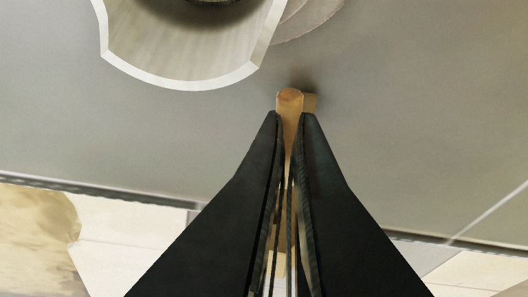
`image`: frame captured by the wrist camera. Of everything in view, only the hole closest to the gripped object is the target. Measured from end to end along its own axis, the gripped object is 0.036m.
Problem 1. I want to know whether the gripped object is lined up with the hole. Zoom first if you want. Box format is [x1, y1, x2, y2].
[220, 110, 350, 240]
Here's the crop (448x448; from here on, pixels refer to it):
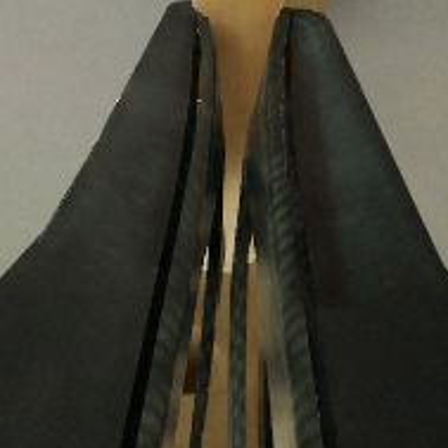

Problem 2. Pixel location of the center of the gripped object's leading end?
(220, 249)

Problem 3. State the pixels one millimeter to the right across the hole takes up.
9.4

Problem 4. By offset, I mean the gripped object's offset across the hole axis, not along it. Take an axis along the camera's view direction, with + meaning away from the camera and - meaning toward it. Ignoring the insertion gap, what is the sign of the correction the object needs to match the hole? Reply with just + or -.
-

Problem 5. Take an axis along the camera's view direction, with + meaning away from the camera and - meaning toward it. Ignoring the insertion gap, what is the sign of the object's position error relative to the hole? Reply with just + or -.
+

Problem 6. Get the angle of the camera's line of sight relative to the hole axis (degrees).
31 degrees

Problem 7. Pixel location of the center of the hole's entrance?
(176, 357)

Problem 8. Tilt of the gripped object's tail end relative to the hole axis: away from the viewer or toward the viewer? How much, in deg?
away, 5 degrees

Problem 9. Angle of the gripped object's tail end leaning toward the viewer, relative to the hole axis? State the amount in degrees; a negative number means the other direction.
-5

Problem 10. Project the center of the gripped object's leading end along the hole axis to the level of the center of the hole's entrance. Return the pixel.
(211, 338)

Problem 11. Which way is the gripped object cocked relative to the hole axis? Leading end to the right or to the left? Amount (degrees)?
right, 1 degree

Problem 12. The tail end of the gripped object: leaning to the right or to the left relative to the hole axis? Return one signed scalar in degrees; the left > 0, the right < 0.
1

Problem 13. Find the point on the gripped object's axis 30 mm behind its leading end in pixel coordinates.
(237, 7)

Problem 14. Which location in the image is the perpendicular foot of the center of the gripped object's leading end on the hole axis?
(181, 269)

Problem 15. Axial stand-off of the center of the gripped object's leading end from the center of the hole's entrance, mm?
16.4 mm
